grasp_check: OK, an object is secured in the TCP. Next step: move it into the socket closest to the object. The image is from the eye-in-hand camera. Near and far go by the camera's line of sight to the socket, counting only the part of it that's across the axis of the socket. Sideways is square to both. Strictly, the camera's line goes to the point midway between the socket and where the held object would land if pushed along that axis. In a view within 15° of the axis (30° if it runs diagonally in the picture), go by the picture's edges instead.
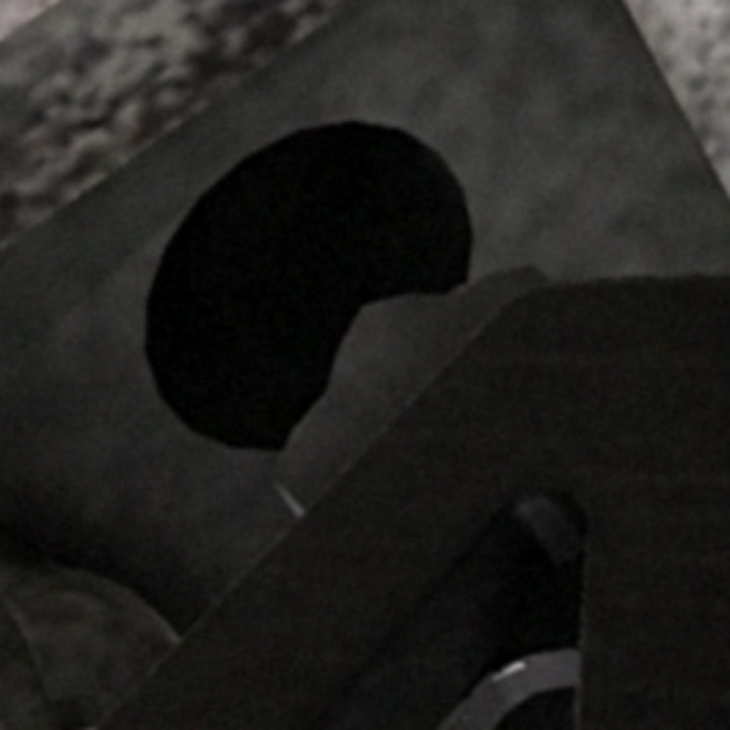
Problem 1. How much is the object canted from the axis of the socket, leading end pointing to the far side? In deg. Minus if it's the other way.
0

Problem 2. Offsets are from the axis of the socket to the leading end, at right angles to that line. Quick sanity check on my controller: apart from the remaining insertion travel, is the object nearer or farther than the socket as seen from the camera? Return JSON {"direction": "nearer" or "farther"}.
{"direction": "nearer"}

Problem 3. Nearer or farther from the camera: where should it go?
farther
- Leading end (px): (433, 424)
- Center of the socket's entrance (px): (312, 290)
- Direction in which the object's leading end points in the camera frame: [-0.54, -0.50, 0.67]
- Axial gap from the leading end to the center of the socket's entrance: 14 mm
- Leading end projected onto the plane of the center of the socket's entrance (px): (286, 280)
